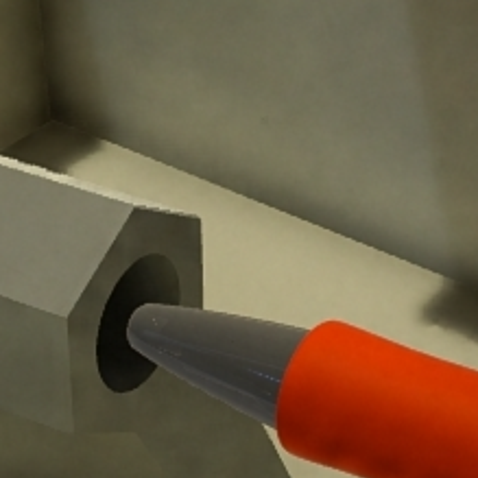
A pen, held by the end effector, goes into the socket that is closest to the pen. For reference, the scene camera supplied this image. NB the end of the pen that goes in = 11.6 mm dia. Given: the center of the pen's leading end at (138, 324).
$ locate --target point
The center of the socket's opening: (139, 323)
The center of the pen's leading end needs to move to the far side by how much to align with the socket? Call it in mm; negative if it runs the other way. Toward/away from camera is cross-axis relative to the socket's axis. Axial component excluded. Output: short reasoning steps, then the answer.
Leading end at (138, 324), socket at (139, 323)
Gap along the axis ≈ 2.8 mm
Pushed straight in, it lands at (112, 315)
Its miss has a component of 28.2 px to the near side
Scale that way ≈ 5.94 px/mm
Offset = 28.2 / 5.94 = 4.7 mm
Final answer: 4.7
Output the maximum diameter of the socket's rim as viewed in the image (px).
145
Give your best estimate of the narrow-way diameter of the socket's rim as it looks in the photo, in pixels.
73
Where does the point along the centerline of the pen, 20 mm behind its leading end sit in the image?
(339, 396)
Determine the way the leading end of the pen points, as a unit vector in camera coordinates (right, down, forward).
[-0.84, -0.28, 0.46]
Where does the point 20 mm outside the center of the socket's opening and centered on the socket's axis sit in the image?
(334, 389)
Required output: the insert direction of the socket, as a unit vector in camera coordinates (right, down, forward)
[-0.84, -0.26, 0.47]
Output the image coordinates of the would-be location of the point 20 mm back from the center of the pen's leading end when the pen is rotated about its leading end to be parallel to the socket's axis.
(340, 392)
